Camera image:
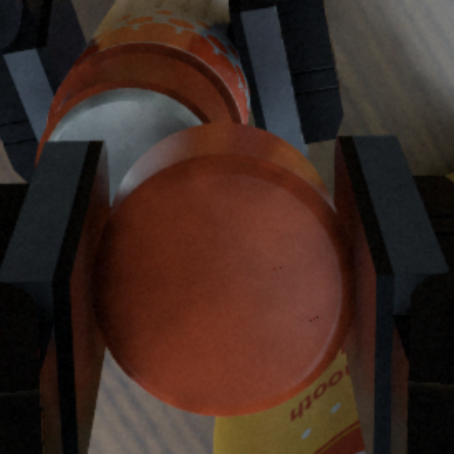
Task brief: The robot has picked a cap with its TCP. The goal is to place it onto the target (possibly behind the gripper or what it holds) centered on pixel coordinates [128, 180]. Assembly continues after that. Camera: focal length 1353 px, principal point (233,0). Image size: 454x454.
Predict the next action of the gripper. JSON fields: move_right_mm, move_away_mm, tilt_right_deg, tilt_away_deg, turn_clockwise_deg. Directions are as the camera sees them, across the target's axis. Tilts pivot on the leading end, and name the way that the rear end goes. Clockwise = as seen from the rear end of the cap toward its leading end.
{"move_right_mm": -13.0, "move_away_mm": -0.2, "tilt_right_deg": -2, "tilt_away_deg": 10, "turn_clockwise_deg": 0}

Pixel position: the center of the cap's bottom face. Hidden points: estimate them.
(222,236)

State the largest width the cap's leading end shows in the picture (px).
229 px

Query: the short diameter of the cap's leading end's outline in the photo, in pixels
226 px

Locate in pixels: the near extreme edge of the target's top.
(151,96)

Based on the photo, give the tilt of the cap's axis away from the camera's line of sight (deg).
12.5°

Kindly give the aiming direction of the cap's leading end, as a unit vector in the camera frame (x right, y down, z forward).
[-0.02, -0.04, 1.00]

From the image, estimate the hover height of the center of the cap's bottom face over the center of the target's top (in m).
0.0086 m

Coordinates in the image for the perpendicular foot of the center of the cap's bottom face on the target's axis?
(118,204)

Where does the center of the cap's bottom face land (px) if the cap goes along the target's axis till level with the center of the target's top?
(227,210)

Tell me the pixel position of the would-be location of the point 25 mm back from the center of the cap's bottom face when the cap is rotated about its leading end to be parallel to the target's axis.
(205,329)
